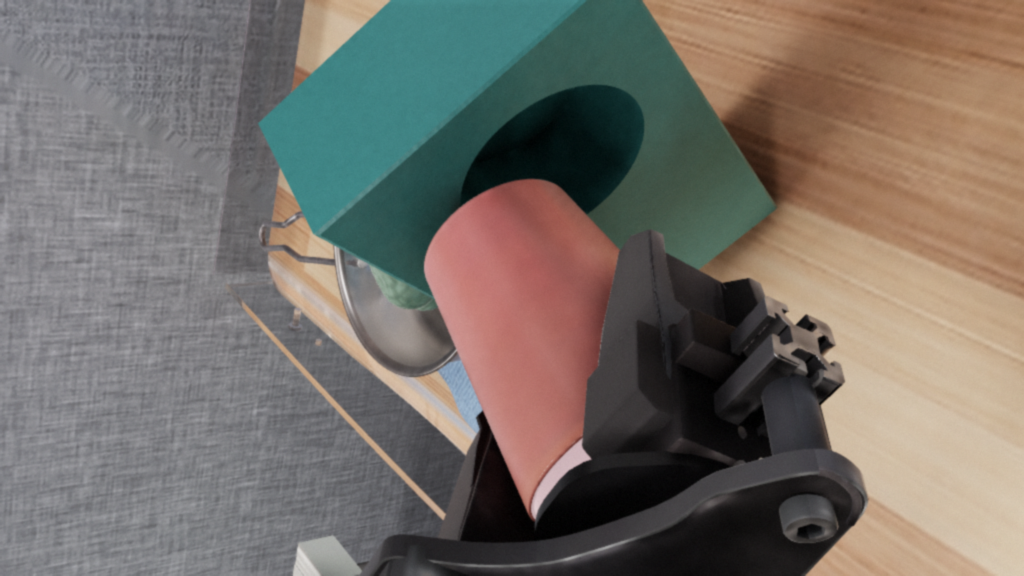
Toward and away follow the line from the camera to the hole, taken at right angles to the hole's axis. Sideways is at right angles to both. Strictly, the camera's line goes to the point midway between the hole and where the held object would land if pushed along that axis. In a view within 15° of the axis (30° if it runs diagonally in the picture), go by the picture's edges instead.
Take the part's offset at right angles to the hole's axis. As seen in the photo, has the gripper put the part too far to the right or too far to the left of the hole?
It has put it too far to the left.

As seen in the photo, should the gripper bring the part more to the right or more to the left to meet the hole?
It should bring it more to the right.
